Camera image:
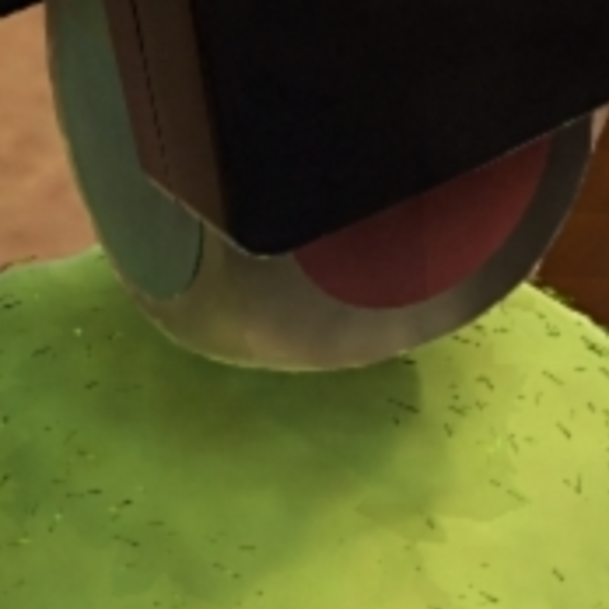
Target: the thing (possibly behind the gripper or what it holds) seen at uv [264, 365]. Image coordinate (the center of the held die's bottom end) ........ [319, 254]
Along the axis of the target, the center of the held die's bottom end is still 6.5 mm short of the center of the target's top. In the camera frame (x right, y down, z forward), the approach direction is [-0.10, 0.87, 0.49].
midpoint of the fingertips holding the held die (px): [280, 26]
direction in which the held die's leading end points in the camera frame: [0.04, 0.93, 0.37]
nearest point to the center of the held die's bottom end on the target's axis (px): [269, 256]
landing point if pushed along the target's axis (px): [313, 363]
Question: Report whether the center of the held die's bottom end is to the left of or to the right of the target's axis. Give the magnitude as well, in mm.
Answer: 2.3 mm right
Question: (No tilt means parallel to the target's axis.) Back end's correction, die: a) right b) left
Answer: a
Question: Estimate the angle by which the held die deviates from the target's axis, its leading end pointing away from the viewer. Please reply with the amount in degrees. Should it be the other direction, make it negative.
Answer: -8.2
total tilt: 11.1 deg
